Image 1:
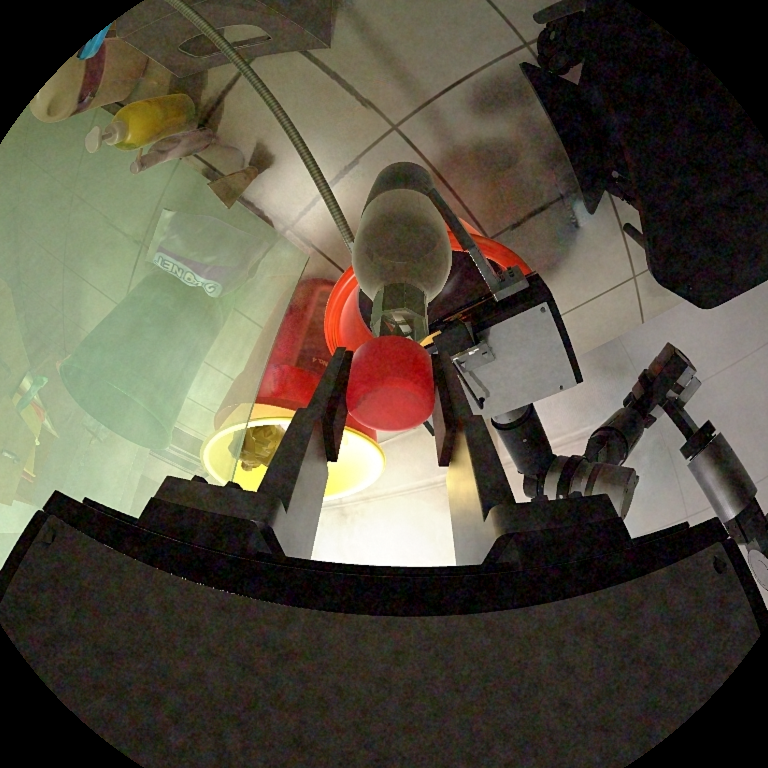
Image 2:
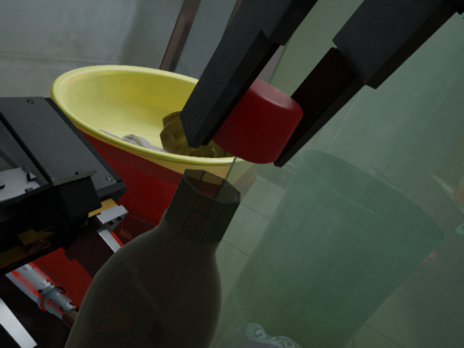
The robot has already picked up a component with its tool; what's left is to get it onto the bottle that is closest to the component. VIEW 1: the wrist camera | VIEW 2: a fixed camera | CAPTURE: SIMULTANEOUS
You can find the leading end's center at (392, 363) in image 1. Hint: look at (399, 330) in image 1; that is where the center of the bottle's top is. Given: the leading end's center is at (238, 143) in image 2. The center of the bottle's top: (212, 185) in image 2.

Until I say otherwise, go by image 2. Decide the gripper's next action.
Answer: Swing the component's rear end 2° left and 3° farther from the camera, pivoting on its leading end. Move the component 2 mm left and 2 mm closer to the camera. Then push it straight on.
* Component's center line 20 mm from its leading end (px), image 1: (390, 403)
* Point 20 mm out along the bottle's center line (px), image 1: (398, 364)
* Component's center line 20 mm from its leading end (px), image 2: (263, 96)
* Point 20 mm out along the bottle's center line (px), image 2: (233, 140)
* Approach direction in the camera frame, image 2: [-0.41, 0.84, 0.35]
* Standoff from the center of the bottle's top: 19 mm
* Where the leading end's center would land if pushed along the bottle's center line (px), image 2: (217, 185)
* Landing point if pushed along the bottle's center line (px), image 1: (393, 330)
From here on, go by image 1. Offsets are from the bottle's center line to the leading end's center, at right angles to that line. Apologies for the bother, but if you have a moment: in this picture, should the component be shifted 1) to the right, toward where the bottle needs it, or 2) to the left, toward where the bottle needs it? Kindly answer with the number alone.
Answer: 1
